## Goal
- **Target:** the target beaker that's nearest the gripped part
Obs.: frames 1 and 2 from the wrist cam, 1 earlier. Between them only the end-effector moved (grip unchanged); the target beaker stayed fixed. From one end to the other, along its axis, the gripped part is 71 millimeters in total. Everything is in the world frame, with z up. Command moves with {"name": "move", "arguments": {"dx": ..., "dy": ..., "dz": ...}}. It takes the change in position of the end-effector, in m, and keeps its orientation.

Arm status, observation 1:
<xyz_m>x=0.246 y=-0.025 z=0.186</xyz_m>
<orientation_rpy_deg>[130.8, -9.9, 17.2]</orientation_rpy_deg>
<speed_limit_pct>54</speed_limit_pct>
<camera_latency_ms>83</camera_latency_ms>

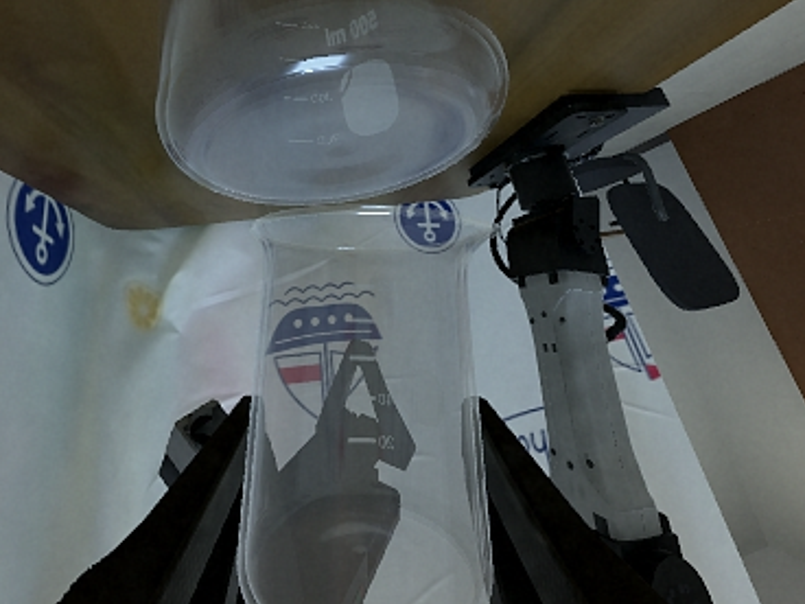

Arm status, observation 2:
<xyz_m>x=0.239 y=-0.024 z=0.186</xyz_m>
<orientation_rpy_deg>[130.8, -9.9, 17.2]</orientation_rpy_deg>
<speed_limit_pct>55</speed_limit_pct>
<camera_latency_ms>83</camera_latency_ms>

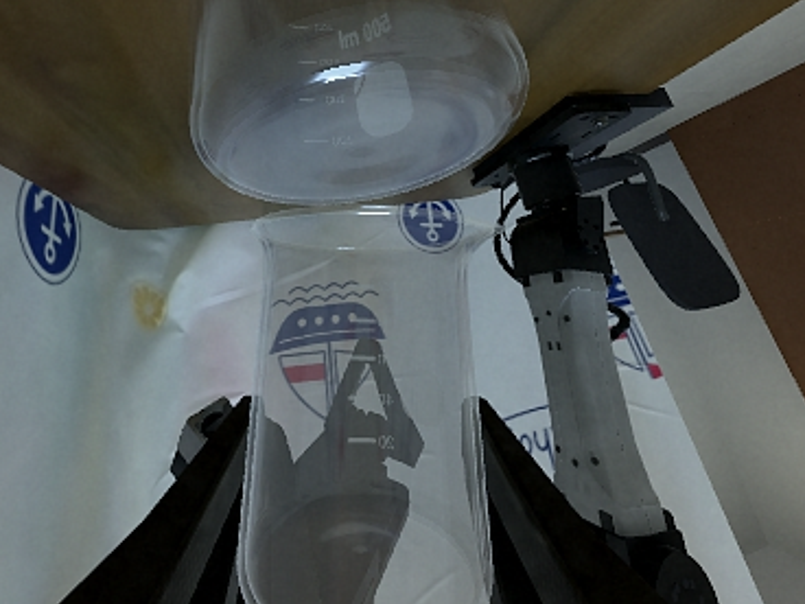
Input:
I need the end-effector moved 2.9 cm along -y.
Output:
{"name": "move", "arguments": {"dx": 0.000, "dy": -0.029, "dz": 0.000}}
